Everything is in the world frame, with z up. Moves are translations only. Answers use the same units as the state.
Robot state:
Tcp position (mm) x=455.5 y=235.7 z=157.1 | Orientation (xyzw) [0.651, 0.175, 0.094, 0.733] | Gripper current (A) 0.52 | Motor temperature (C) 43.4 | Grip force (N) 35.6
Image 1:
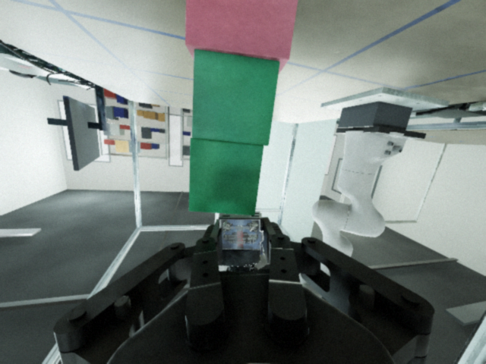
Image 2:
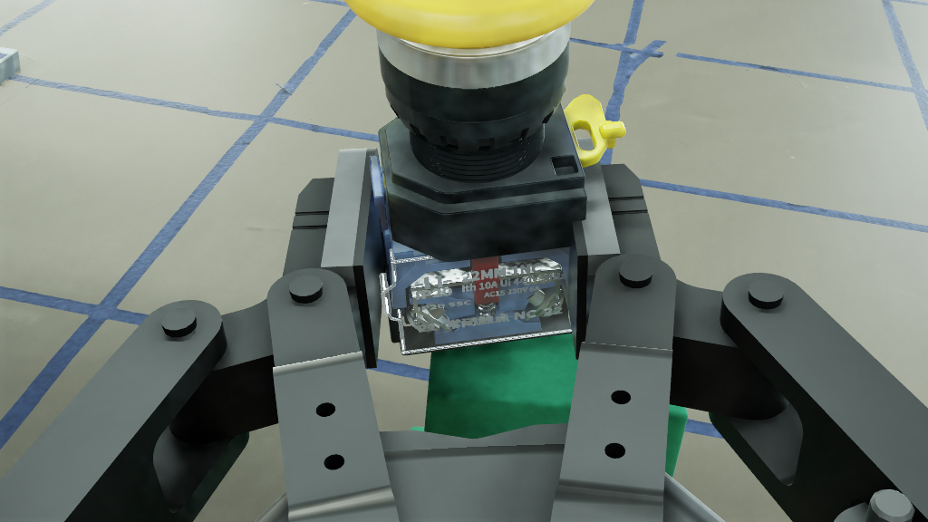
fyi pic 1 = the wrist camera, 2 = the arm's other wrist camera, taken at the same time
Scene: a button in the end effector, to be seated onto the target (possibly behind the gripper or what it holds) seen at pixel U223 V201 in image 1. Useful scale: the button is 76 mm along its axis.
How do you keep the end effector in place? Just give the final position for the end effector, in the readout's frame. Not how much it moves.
x=455.5 y=235.7 z=157.1
